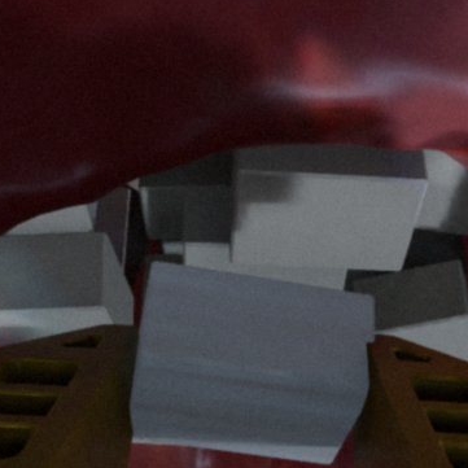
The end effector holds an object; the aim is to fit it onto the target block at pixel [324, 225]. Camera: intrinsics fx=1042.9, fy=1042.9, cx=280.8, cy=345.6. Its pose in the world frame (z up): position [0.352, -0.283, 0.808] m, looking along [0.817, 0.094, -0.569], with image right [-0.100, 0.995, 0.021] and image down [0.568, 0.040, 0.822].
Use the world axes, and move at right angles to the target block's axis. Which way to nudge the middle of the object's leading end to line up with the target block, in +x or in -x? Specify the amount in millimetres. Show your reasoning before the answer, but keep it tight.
Move right ≈ 14.0 mm, along [-0.13, 0.99, 0.00]
Move away from the camera ≈ 12.7 mm, along [0.99, 0.13, 0.00]
x: 14.0 × -0.13 + 12.7 × 0.99 = 10.8 mm
So: +x, 10.8 mm
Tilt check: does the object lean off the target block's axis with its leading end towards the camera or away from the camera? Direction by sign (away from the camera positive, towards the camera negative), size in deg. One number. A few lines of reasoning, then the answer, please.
If it were straight, the object would be seen about 54° from end-on
It's seen about 56° from end-on
Its back end leans 56 - 54 = 2° away from the camera, so its leading end points towards the camera
So: -2
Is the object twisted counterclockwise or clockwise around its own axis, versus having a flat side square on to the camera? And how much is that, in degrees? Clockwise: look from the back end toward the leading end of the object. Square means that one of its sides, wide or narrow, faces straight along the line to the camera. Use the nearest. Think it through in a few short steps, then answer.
Across its leading end, its midline runs from [143, 306] to [352, 338]
Square to the camera, that would run from [142, 316] to [355, 330]
So it's rolled about 9° clockwise
So: clockwise, 9°
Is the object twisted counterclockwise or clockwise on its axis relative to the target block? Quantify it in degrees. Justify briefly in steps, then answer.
Across its leading end, its midline runs from [143, 306] to [352, 338]
Matched to the target block, that would run from [142, 313] to [355, 332]
So it's rolled about 7° clockwise
So: clockwise, 7°
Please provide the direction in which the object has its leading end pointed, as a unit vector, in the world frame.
[-0.03, 0.05, -1.00]
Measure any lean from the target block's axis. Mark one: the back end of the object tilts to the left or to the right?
left
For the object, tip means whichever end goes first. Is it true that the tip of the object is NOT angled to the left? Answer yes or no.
yes
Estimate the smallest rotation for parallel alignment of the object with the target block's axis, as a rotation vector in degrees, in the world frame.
[-3, -2, 0]
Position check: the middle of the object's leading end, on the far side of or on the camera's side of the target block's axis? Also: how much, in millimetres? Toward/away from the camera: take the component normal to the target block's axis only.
camera's side, 12.7 mm
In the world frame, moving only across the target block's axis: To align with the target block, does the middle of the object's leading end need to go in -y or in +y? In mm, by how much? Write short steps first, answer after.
Move right ≈ 14.0 mm, along [-0.13, 0.99, 0.00]
Move away from the camera ≈ 12.7 mm, along [0.99, 0.13, 0.00]
y: 14.0 × 0.99 + 12.7 × 0.13 = 15.5 mm
So: +y, 15.5 mm
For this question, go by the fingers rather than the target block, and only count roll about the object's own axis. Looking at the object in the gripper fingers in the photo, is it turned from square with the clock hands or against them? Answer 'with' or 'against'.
with
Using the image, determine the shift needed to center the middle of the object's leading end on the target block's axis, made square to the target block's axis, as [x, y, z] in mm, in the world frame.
[10.8, 15.5, 0.0]
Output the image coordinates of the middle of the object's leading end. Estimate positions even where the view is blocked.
[249, 323]
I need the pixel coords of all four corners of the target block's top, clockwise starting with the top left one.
[236, 170], [430, 181], [401, 273], [228, 265]
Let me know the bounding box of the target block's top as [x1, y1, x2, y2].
[228, 170, 430, 273]
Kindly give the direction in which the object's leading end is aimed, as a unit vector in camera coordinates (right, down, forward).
[0.04, -0.84, 0.55]
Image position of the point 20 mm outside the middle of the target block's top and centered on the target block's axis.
[329, 308]
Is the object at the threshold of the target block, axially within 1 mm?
no
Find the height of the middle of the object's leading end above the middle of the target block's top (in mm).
32.0 mm
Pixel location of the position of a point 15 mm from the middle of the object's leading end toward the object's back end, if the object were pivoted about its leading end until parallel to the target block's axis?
[249, 399]
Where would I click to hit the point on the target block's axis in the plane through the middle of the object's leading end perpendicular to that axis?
[332, 362]
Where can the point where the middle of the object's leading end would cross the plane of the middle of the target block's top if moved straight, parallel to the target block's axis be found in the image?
[248, 182]
